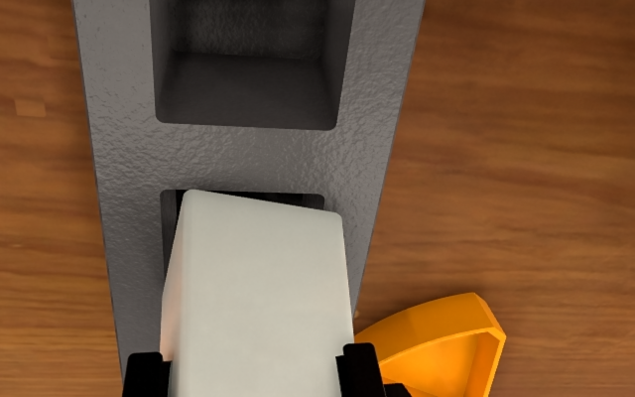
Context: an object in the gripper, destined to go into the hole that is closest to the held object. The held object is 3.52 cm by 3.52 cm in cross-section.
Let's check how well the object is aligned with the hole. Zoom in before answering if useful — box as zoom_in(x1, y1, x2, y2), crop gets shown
zoom_in(100, 97, 400, 397)
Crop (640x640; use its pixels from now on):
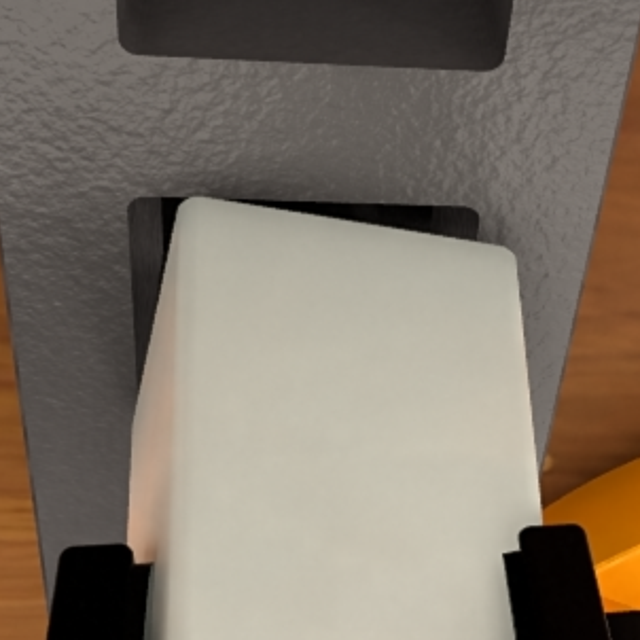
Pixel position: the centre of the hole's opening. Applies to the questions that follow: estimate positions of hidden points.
(301, 330)
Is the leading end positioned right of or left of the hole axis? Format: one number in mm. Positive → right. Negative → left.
1.8
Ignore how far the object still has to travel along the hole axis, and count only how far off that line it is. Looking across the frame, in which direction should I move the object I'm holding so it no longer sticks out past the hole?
To the left.
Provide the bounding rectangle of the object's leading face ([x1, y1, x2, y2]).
[131, 188, 518, 461]
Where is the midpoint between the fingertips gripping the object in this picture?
(328, 613)
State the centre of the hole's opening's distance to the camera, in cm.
14.6 cm
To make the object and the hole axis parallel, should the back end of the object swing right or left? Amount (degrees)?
Left, 0.5 deg
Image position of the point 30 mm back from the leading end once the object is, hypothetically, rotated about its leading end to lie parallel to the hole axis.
(320, 565)
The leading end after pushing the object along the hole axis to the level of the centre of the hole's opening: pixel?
(317, 329)
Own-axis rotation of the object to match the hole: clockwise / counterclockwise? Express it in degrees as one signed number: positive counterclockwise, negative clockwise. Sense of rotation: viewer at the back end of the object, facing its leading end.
10.2
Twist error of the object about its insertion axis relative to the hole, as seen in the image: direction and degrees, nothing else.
clockwise 10.2°
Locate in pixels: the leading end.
(317, 339)
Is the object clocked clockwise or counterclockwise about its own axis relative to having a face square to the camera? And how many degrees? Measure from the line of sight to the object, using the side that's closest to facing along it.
Clockwise, 13.8 deg
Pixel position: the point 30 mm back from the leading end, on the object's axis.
(323, 568)
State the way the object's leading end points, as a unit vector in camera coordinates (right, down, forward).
[-0.10, -0.63, 0.77]
